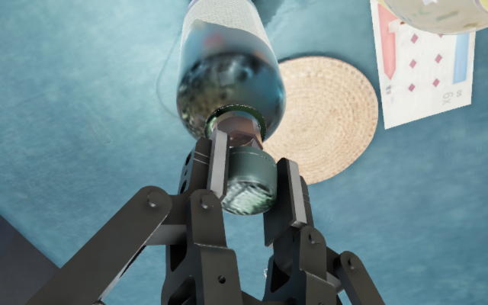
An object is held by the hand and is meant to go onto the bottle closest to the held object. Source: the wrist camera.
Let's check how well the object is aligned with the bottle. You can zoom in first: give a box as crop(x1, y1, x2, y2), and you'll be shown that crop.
crop(180, 90, 310, 220)
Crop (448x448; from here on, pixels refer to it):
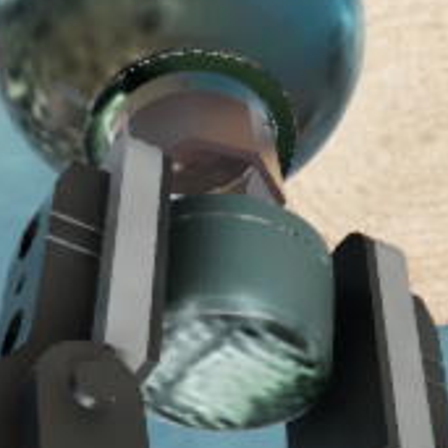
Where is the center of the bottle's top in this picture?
(200, 211)
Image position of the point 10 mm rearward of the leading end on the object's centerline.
(220, 323)
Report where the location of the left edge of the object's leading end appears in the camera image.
(119, 264)
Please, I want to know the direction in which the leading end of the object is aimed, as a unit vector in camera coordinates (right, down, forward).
[0.06, -0.75, 0.66]
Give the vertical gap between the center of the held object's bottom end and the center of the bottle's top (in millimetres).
7.6
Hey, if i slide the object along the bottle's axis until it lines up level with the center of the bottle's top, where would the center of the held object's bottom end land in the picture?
(220, 230)
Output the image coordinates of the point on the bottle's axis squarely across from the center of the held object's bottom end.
(204, 244)
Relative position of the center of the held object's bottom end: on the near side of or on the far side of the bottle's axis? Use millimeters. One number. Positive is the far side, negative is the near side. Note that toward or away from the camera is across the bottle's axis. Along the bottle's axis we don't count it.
3.7
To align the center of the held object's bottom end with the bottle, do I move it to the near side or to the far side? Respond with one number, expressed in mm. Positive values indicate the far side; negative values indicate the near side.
-3.7
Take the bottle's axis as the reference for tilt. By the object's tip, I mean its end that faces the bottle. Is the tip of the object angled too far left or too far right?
Too far right
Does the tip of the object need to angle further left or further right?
Further left
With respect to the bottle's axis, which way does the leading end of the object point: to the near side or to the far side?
near side
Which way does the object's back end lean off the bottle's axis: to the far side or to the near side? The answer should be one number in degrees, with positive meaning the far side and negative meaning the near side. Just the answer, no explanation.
12.3
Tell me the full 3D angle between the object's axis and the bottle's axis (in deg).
15.6
